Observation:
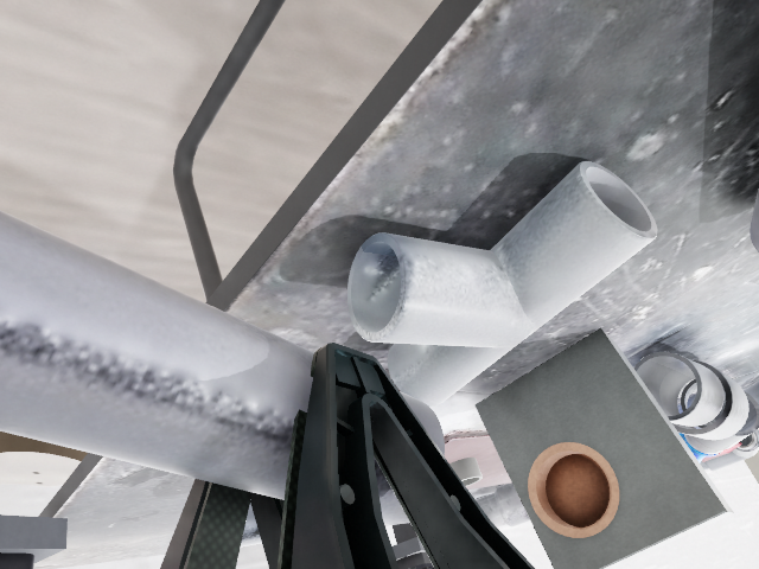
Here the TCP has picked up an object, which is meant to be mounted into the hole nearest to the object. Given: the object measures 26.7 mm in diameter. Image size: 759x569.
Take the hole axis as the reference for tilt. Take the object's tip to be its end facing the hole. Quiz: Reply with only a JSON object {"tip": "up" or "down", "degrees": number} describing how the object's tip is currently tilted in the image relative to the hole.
{"tip": "down", "degrees": 7}

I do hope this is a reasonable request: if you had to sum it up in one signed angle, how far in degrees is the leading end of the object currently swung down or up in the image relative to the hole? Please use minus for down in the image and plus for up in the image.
-7°

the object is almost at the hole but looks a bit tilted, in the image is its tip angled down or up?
its tip is angled down.

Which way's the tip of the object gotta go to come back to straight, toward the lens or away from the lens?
Away

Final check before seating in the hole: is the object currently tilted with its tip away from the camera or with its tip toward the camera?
It is tilted with its tip 13° toward the camera.

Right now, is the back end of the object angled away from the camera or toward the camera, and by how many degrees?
Away from the camera, 13 degrees
